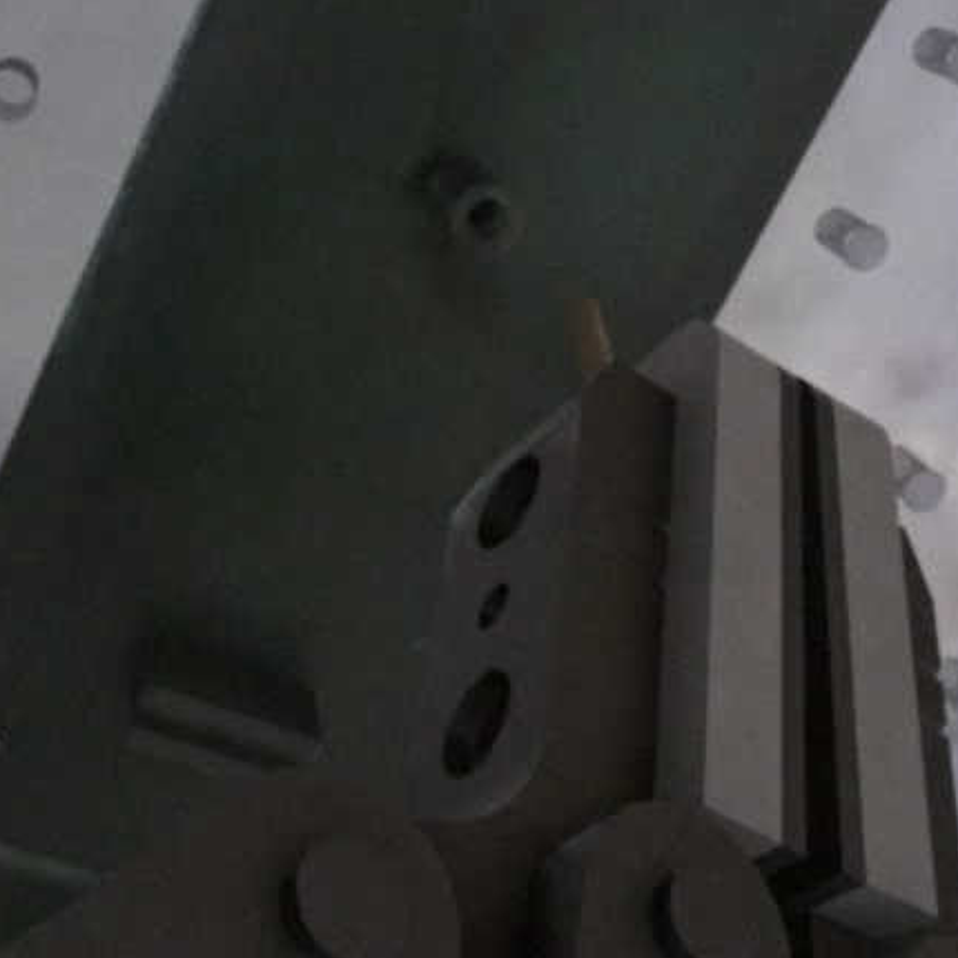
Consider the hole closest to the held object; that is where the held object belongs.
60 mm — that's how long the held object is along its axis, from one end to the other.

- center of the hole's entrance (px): (488, 219)
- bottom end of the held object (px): (582, 308)
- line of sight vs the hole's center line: 18°
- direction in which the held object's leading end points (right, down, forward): [-0.05, -0.52, 0.85]
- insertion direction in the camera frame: [-0.17, -0.34, 0.92]
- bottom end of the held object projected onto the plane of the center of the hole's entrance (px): (502, 213)

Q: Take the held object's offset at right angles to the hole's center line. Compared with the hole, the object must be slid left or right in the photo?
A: Left

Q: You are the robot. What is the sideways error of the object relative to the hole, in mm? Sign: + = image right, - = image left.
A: +2 mm

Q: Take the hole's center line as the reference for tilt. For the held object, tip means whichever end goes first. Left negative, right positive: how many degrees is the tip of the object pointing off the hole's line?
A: 6°

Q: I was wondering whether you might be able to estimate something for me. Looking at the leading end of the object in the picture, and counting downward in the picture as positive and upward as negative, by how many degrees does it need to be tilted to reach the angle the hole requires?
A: +11°

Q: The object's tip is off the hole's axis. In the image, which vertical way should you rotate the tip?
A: Down
